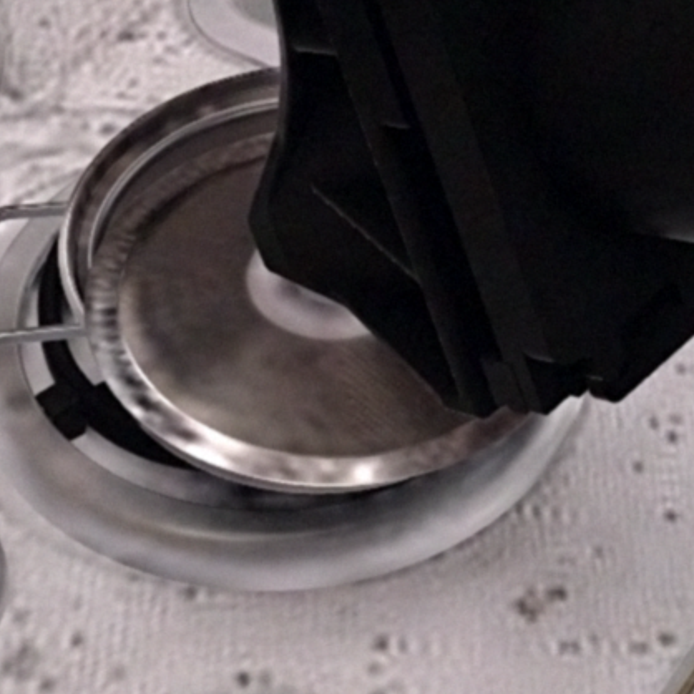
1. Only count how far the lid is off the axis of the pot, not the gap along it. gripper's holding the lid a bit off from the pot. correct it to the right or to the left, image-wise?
to the left

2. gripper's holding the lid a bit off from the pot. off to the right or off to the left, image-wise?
to the right

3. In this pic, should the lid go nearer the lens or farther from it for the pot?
Farther

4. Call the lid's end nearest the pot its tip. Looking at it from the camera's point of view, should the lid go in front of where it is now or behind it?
behind
